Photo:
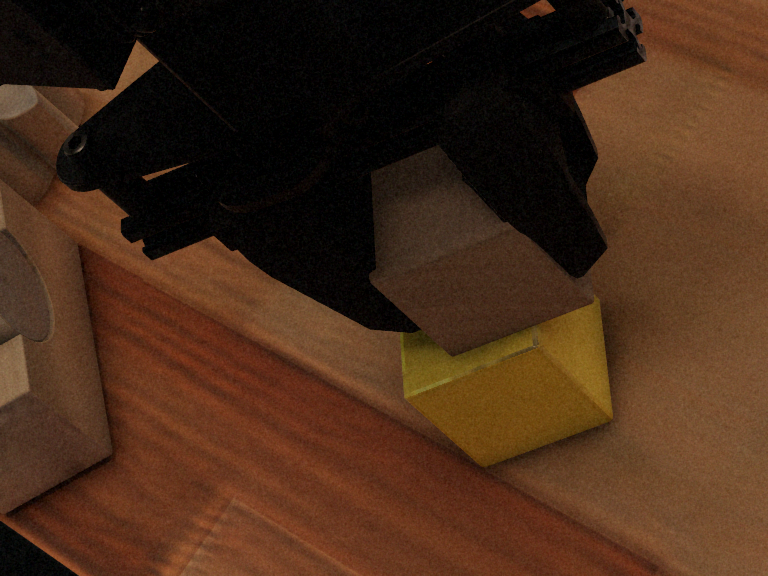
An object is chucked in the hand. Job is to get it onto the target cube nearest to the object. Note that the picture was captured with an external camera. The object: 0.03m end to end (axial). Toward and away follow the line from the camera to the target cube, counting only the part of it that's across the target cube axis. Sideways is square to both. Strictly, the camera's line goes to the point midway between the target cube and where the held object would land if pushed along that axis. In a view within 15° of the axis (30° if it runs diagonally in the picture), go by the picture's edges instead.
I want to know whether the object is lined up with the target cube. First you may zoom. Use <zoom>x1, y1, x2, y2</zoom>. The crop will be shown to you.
<zoom>310, 80, 730, 500</zoom>
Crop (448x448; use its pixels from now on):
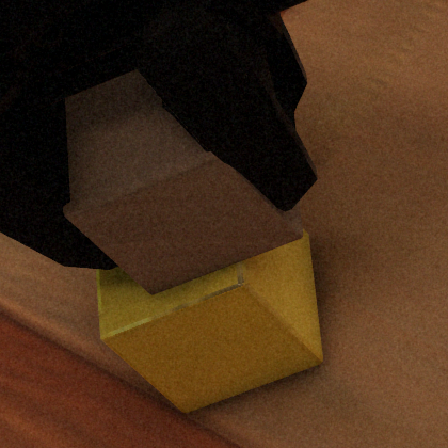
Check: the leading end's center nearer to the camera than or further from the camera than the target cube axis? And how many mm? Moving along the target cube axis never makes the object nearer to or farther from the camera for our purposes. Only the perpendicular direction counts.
nearer, 2.4 mm
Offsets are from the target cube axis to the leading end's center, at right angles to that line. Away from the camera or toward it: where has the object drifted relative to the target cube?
Toward it
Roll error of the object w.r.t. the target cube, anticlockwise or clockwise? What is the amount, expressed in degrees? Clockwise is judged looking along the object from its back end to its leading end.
0.0°
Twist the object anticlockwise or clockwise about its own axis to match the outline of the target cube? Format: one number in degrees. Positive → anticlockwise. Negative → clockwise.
0.0
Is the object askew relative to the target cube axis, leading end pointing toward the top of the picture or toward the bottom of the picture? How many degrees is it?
up, 0.2°
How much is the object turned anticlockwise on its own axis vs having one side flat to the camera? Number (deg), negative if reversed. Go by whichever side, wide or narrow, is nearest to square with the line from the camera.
-31.1
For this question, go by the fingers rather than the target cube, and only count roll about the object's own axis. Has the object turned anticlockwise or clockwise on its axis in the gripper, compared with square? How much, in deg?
anticlockwise, 0.7°
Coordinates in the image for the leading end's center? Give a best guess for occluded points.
(220, 200)
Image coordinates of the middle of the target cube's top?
(164, 245)
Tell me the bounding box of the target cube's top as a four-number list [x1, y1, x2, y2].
[88, 150, 244, 341]
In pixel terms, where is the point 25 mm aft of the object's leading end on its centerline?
(148, 129)
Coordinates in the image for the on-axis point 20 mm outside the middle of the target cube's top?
(105, 189)
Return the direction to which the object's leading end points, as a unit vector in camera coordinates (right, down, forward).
[0.52, 0.47, 0.71]
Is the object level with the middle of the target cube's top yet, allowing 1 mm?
yes
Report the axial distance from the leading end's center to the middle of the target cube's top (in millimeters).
0.3 mm
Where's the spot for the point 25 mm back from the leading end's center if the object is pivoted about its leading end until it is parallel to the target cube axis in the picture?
(148, 127)
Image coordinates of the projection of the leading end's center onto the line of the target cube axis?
(163, 244)
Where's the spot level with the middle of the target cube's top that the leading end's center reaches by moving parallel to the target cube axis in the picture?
(221, 201)
